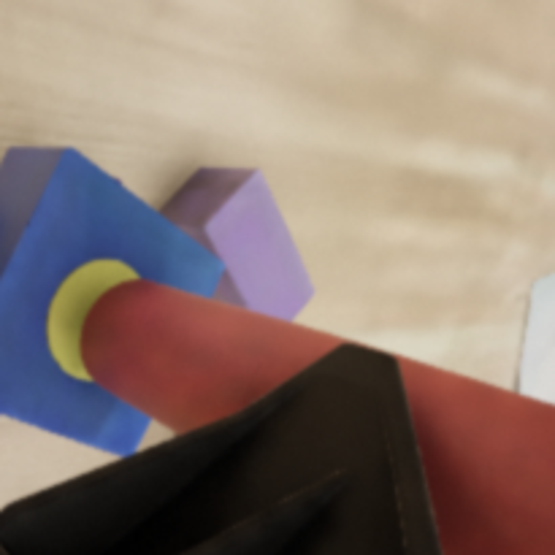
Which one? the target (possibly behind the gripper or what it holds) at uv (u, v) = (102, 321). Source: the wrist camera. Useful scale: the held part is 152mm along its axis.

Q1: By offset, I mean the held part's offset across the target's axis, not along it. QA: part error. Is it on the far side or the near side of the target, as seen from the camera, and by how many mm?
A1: Far side, 10.7 mm
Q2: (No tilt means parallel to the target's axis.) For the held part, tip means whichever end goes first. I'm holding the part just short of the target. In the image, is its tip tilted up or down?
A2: Up
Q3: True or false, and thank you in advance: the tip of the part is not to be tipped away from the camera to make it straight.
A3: True
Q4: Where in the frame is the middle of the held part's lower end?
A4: x=132, y=336
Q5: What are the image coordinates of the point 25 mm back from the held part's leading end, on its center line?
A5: x=178, y=358
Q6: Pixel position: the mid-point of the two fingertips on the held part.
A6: x=389, y=420
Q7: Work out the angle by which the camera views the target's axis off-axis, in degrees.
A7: 36
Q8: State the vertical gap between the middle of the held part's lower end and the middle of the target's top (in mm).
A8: 3.1
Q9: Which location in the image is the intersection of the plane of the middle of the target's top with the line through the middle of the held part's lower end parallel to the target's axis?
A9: x=126, y=334
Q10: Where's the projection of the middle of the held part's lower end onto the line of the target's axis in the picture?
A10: x=107, y=324
